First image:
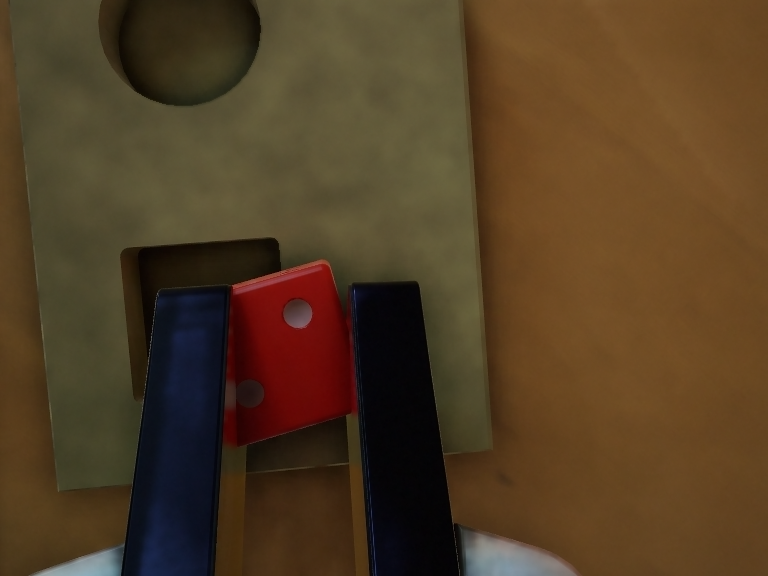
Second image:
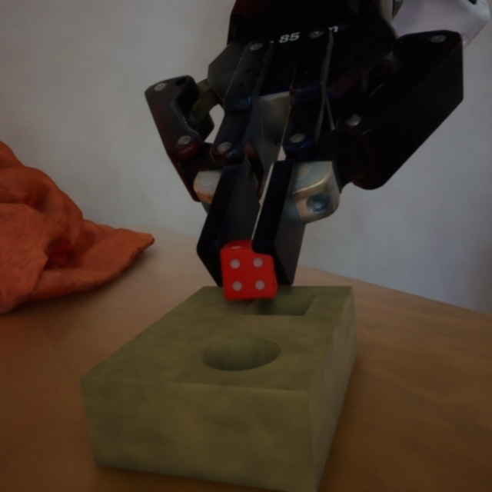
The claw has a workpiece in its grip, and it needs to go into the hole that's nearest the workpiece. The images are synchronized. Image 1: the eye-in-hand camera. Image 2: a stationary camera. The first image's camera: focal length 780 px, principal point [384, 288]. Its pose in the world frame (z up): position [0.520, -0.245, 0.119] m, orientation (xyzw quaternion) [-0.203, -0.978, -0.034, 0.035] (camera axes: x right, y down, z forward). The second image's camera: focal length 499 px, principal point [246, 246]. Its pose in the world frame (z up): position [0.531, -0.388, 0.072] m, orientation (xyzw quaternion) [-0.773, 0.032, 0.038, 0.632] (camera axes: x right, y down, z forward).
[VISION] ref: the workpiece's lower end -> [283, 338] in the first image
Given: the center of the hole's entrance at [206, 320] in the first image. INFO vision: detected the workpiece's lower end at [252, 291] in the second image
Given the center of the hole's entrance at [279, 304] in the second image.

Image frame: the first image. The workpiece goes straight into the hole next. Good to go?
Not yet. Roll the workpiece 11.8° clockwise, as seen from its tail end. Move the workpiece 9.5 mm left and 1.9 mm toward the top of the picture. Then slide it straight in.

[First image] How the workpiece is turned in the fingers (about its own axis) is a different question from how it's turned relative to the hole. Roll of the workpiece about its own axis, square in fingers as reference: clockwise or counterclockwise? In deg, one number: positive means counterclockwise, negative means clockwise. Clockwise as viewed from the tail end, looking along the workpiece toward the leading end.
+14.8

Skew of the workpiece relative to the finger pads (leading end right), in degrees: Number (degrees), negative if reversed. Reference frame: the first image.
+1.1
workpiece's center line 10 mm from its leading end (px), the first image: [278, 350]
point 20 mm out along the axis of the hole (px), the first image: [176, 339]
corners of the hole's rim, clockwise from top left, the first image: [119, 248], [278, 236], [291, 390], [134, 404]
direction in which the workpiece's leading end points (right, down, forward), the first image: [-0.08, -0.06, 0.99]
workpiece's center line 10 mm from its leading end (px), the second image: [249, 261]
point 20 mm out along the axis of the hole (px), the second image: [274, 240]
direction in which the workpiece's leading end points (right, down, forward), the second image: [0.09, 0.98, 0.19]
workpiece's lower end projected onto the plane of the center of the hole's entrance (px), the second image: [253, 301]
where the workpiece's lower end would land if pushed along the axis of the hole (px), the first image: [284, 335]

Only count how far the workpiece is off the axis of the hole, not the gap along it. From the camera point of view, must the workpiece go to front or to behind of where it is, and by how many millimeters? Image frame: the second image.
To front, 5.4 mm

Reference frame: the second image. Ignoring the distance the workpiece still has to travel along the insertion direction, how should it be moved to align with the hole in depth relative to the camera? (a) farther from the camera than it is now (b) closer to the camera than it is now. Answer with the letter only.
b
